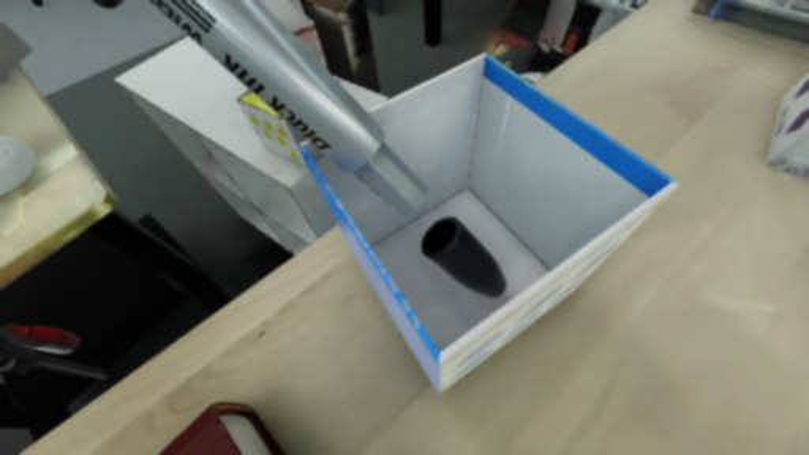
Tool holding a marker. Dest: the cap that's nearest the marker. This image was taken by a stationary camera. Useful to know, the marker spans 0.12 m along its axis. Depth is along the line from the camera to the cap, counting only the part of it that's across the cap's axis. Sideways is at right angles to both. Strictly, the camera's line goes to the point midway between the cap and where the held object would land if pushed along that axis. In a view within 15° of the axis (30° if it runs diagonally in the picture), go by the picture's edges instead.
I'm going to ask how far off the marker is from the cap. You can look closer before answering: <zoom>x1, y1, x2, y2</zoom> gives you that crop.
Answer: <zoom>300, 90, 500, 290</zoom>
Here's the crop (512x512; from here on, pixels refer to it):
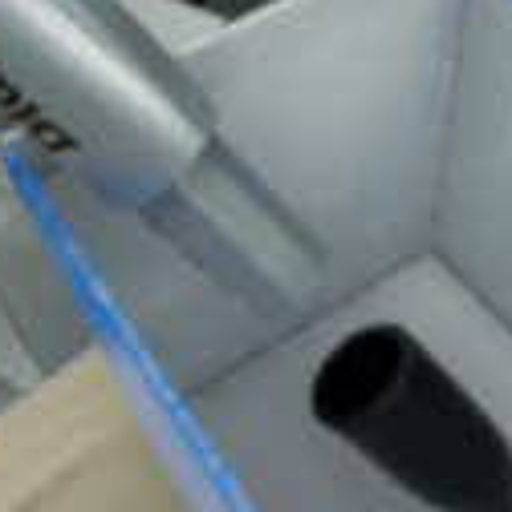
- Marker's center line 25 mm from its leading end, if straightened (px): (180, 178)
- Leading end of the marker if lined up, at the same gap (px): (276, 296)
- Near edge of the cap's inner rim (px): (383, 396)
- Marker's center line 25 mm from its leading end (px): (180, 178)
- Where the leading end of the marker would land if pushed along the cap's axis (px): (371, 360)
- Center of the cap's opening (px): (359, 373)
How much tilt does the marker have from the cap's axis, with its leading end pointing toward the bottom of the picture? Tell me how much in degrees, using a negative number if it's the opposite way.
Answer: 0
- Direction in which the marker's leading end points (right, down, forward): [0.64, 0.56, 0.52]
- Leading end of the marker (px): (289, 282)
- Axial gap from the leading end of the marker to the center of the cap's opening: 22.7 mm
